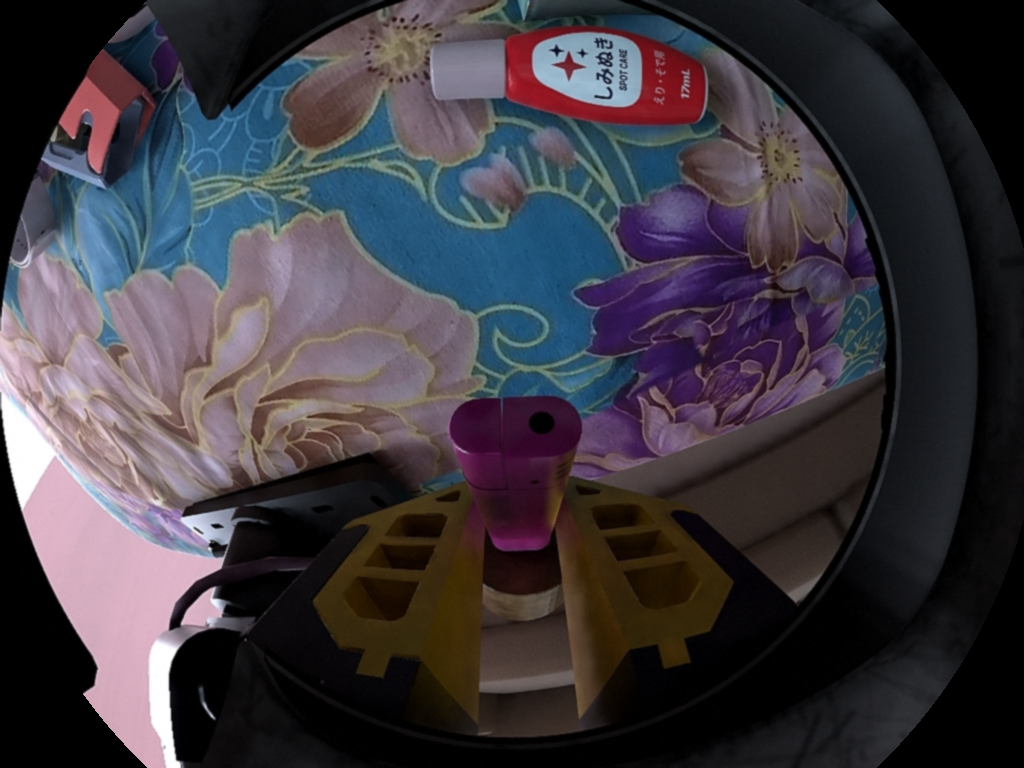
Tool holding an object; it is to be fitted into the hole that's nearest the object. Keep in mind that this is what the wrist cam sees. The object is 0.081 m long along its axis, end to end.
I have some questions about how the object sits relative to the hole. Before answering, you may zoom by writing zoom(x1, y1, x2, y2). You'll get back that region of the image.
zoom(390, 340, 630, 580)
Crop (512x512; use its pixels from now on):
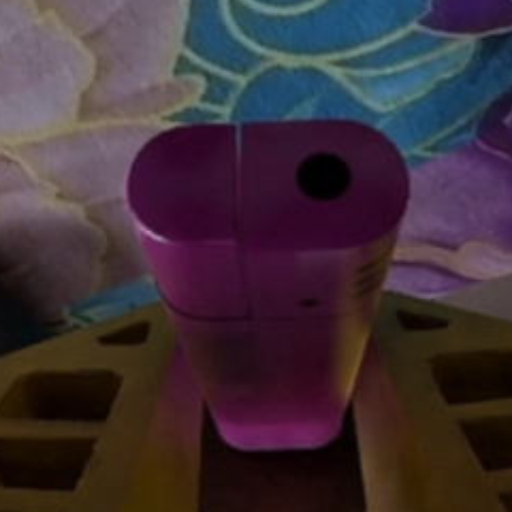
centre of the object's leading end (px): x=279, y=419
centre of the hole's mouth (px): x=279, y=425
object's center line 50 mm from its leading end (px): x=273, y=322
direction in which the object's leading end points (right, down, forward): [0.03, 0.58, 0.81]
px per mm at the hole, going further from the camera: 5.2
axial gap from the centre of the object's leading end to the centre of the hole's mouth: 3.0 mm
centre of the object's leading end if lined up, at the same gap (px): x=279, y=417
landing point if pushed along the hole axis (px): x=279, y=427
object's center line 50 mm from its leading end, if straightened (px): x=271, y=212
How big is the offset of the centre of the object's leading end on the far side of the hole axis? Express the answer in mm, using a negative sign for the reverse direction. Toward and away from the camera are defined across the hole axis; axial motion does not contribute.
-0.4
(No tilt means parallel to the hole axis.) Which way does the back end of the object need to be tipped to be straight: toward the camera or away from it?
The back end needs to be tipped away from the camera.
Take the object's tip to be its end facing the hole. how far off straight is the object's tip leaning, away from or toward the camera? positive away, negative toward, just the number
+16°
